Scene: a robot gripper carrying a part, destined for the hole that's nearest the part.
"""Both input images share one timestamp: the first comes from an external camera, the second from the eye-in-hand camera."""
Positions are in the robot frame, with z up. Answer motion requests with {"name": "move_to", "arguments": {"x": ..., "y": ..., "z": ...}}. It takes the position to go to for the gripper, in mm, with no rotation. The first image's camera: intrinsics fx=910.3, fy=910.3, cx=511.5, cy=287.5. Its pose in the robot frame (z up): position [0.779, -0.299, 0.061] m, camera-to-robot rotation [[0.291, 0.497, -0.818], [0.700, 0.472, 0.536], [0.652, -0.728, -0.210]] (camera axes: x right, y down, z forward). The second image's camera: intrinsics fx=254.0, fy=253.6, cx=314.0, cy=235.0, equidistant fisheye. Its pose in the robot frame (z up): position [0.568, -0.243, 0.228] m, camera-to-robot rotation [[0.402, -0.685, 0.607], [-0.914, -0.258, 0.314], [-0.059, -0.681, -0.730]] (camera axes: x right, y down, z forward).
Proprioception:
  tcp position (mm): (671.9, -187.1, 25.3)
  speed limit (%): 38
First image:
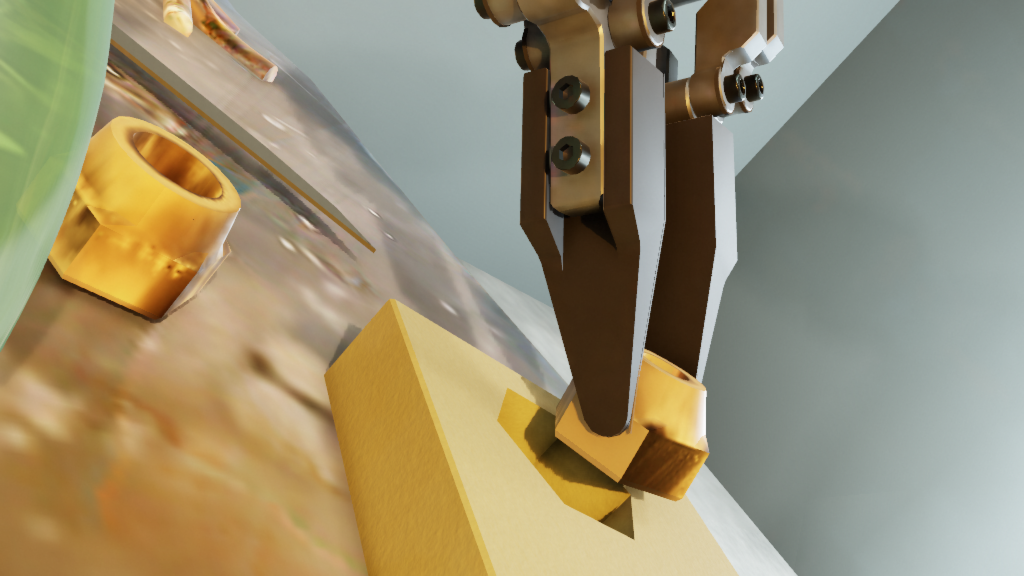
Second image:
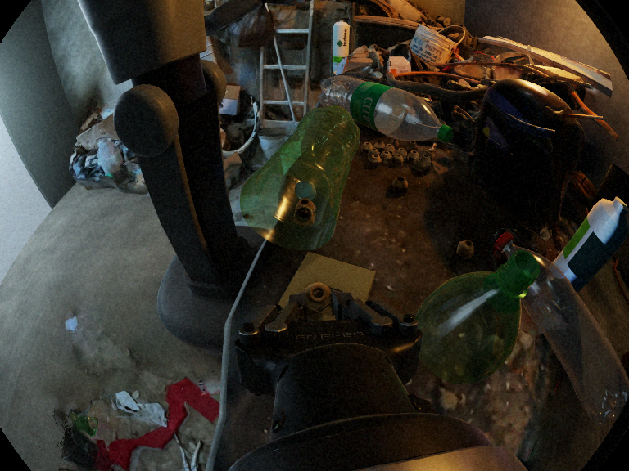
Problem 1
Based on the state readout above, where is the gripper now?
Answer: (671.9, -187.1, 25.3)
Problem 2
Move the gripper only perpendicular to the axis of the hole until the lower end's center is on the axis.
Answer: {"name": "move_to", "arguments": {"x": 675.1, "y": -197.2, "z": 25.3}}
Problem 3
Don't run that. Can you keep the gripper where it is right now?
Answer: {"name": "move_to", "arguments": {"x": 671.9, "y": -187.1, "z": 25.3}}
